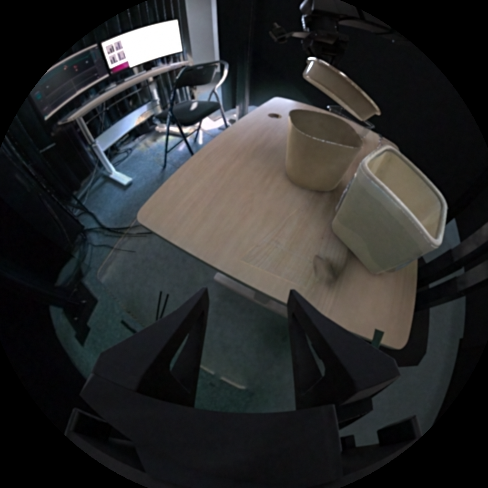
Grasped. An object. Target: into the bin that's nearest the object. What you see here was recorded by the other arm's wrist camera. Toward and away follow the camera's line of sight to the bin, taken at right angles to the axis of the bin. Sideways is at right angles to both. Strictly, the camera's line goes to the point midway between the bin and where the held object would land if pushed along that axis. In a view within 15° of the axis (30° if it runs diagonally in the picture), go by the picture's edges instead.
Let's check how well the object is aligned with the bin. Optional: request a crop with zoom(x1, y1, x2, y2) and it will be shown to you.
zoom(240, 30, 390, 180)
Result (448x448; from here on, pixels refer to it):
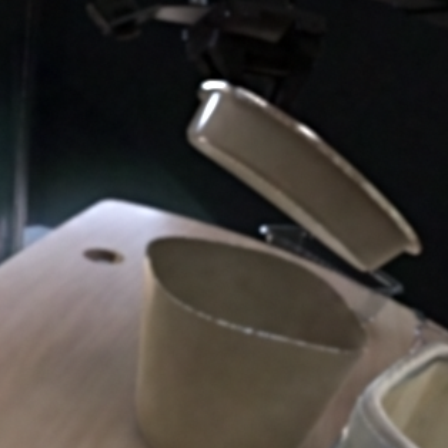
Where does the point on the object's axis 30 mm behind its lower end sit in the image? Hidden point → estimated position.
(304, 166)
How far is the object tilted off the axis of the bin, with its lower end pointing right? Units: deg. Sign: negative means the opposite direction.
-21
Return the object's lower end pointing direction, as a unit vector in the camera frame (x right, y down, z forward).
[-0.43, 0.47, 0.77]
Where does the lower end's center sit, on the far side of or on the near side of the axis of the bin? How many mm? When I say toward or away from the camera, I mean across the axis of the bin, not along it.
Can't tell exactly from this view: somewhere between 2.0 mm to the far side and 14.0 mm to the far side. I'd look again from closer, or from another side.
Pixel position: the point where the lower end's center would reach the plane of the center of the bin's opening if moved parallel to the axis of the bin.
(255, 276)
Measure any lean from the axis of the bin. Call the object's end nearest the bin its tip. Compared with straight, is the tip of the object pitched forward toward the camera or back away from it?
The tip is pitched forward toward the camera.
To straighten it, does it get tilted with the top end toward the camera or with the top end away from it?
Top toward
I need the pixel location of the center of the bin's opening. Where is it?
(258, 284)
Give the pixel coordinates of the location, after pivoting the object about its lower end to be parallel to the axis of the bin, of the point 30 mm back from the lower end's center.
(288, 157)
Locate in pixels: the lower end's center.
(277, 199)
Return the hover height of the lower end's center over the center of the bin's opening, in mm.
58.4 mm
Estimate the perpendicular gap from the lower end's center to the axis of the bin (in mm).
12.7 mm
